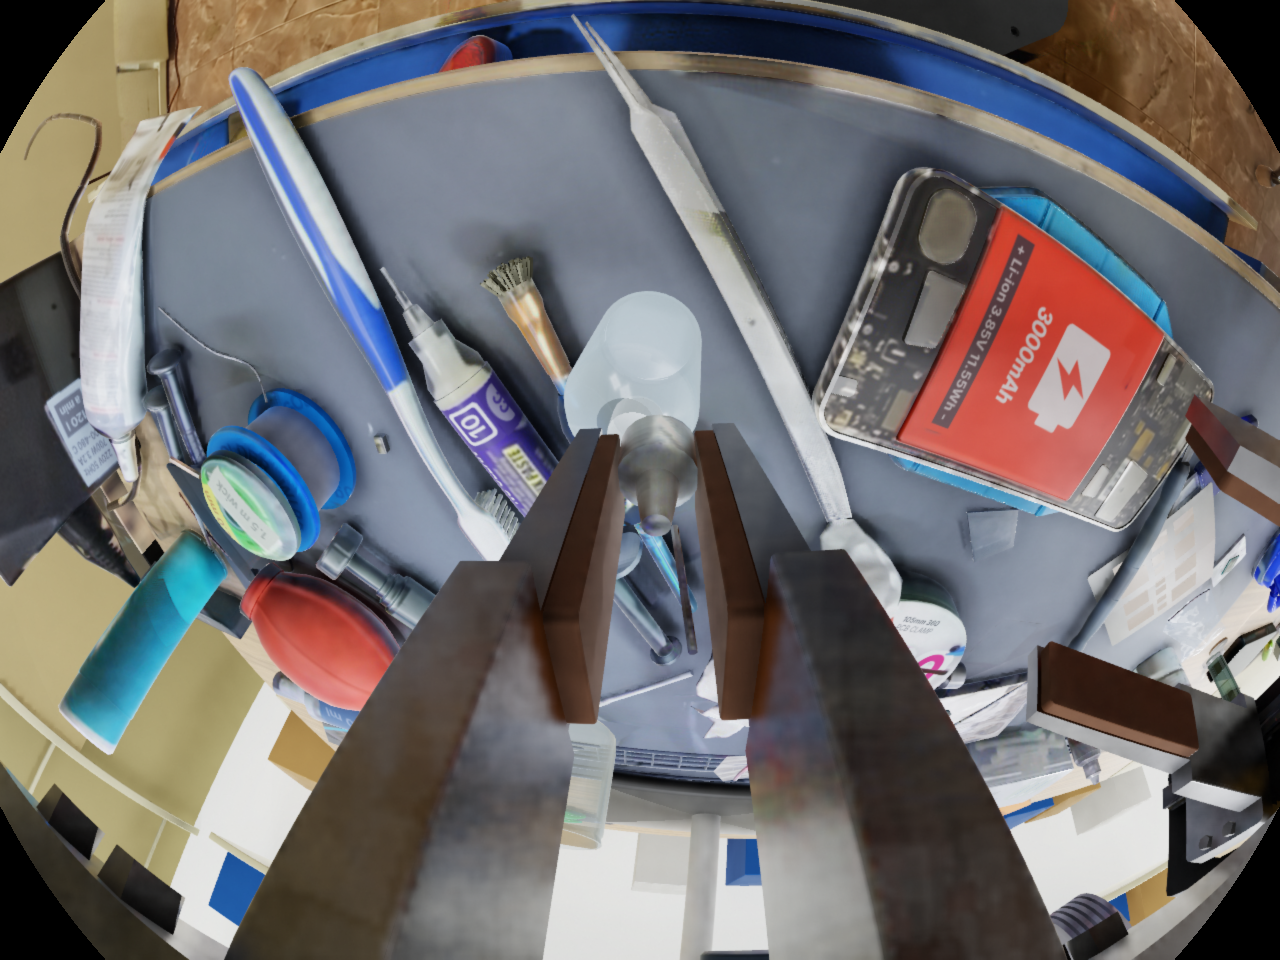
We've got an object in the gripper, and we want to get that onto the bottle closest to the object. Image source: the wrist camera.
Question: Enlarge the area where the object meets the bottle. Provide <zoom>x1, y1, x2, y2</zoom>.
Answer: <zoom>550, 370, 790, 610</zoom>
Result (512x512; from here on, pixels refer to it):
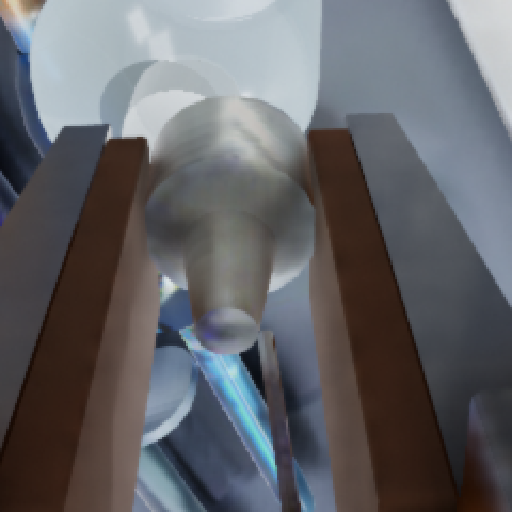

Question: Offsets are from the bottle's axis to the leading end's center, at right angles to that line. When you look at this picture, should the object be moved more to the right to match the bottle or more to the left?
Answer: left

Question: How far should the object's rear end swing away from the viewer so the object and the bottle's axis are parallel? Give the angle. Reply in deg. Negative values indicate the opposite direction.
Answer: 1

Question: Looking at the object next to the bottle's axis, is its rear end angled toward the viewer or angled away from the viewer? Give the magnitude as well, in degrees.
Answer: toward, 1 deg

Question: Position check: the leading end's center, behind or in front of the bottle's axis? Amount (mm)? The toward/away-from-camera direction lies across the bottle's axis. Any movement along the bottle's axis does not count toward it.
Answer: in front, 0.7 mm
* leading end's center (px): [231, 166]
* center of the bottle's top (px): [179, 140]
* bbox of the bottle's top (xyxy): [121, 90, 237, 189]
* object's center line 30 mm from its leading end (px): [222, 449]
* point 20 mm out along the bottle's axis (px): [144, 297]
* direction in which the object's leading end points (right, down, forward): [0.05, -0.59, 0.80]

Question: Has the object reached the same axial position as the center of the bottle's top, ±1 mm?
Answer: no
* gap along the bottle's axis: 3.3 mm
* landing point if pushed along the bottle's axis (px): [234, 144]
